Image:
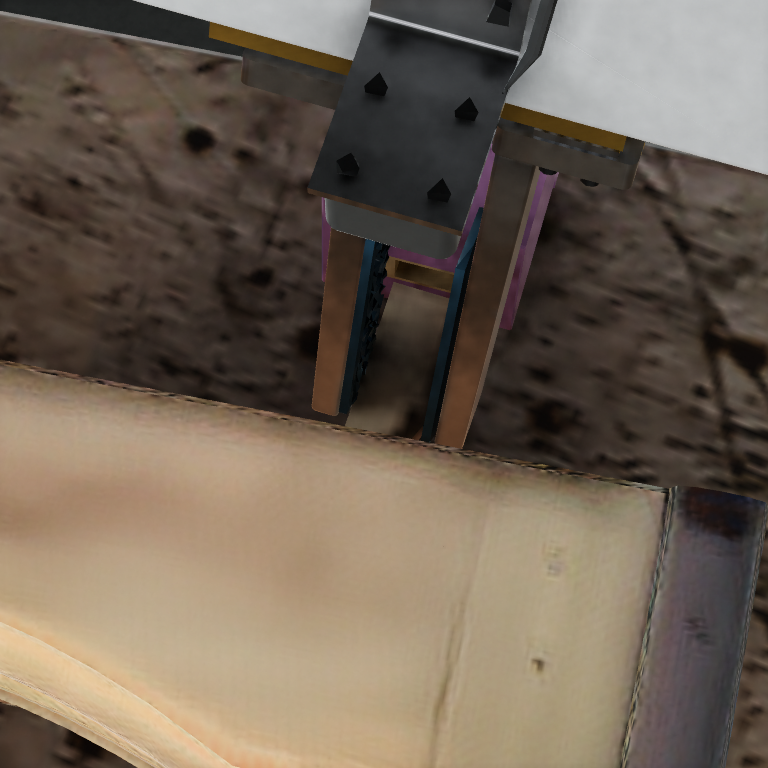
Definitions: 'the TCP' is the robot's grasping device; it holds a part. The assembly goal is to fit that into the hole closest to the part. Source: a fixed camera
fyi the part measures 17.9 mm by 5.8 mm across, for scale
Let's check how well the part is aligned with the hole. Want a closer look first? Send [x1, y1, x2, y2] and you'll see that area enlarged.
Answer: [260, 190, 550, 480]
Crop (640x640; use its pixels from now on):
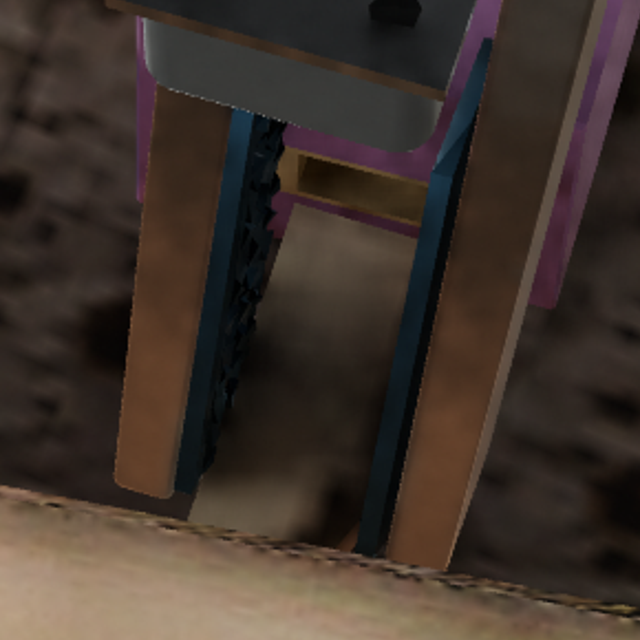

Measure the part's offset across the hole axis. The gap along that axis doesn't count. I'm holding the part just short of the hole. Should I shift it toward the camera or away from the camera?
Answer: I should shift it toward the camera.

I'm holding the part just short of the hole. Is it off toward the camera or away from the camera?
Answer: It's off away from the camera.

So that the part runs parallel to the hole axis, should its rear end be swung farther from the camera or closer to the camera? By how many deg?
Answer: 0 degrees

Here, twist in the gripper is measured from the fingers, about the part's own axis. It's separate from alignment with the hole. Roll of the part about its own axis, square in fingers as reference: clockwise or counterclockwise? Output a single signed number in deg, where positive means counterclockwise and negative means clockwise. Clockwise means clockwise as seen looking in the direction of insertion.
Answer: -1

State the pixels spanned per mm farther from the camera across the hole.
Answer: 4.8

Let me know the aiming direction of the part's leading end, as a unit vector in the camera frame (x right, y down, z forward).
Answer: [0.29, -0.85, 0.44]

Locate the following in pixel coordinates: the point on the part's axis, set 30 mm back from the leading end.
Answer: (291, 489)

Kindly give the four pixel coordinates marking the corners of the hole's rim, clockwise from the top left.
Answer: (298, 153), (484, 201), (479, 238), (296, 190)

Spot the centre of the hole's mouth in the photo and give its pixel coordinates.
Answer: (389, 196)

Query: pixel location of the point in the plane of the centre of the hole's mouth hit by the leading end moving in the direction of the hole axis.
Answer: (389, 199)

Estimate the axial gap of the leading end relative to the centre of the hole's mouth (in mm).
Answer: 5.1 mm

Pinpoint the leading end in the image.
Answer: (376, 240)

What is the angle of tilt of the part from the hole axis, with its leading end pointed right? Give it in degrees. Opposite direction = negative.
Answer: +1
